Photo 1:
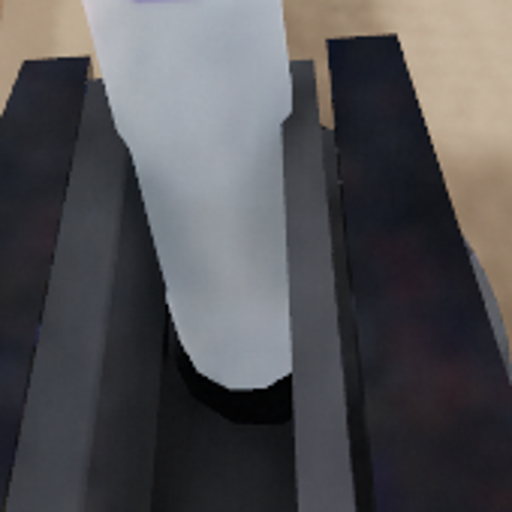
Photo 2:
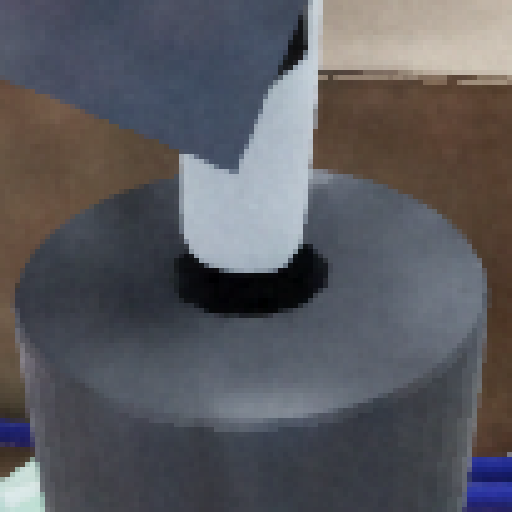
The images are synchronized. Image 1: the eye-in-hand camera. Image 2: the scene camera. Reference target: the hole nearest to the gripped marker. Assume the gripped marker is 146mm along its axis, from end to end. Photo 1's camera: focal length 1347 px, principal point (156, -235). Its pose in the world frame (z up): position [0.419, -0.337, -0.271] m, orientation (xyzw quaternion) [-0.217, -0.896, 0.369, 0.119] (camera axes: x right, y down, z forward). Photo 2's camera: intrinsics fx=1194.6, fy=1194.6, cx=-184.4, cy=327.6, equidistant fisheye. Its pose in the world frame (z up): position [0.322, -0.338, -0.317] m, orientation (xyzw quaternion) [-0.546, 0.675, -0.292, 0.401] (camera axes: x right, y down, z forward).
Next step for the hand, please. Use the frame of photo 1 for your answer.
Tilt the gripped marker's top 12° right, pivoting on its leading end. Move the gripped marker 0.1 cm to the far side. Then guide it straight in.
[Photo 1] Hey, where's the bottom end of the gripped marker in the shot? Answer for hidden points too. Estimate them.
(248, 336)
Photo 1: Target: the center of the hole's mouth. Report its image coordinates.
(254, 334)
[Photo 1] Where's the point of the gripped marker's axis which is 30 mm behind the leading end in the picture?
(194, 53)
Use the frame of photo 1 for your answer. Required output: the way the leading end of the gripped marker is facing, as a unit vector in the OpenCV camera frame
[0.14, 0.76, 0.63]
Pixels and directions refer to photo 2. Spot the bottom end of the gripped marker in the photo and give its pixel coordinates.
(241, 255)
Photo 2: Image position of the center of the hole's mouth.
(249, 272)
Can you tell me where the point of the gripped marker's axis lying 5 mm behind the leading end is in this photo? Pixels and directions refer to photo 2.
(245, 187)
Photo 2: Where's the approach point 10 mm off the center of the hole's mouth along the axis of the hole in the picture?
(242, 145)
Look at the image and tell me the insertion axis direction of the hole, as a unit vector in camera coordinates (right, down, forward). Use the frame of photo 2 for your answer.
[0.22, 0.83, 0.51]
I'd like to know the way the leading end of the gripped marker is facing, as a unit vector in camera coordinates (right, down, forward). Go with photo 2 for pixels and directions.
[0.07, 0.92, 0.39]
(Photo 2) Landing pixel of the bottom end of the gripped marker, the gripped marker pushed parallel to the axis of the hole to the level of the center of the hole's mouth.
(242, 268)
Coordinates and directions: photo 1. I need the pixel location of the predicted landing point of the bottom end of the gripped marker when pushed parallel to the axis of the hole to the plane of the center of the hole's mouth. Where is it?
(246, 343)
